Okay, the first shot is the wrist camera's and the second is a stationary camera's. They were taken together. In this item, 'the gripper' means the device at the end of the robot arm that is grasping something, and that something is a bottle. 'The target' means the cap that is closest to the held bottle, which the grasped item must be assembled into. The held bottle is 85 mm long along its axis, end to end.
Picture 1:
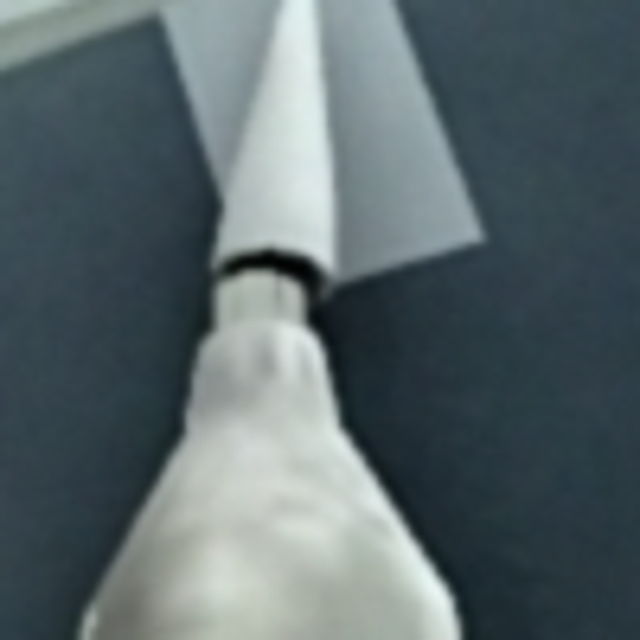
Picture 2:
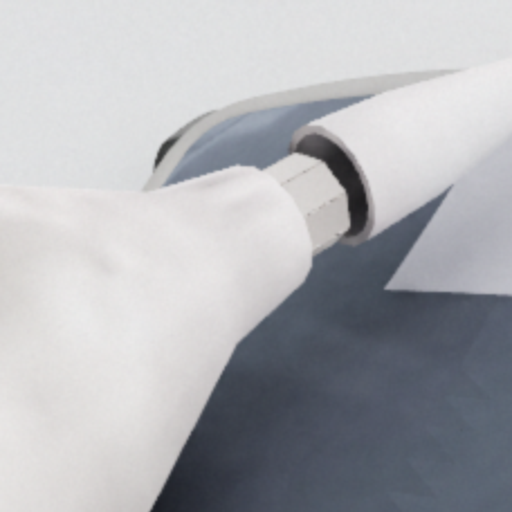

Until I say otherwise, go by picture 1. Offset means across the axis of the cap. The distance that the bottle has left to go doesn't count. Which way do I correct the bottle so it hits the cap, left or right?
right
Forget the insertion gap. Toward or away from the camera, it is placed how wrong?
Too far away from the camera
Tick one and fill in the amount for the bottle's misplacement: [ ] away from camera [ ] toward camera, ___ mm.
Away from camera, 1.6 mm
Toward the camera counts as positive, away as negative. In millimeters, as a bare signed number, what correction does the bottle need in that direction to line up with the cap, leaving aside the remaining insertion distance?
1.6
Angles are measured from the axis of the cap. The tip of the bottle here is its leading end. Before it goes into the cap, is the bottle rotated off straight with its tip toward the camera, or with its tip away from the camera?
It's rotated with its tip away from the camera.
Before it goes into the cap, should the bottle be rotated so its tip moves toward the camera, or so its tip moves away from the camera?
It should be rotated so its tip moves toward the camera.
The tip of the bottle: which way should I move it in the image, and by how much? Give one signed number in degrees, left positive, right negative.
-6°
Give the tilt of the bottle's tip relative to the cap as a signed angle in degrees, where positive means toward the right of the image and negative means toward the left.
-6°
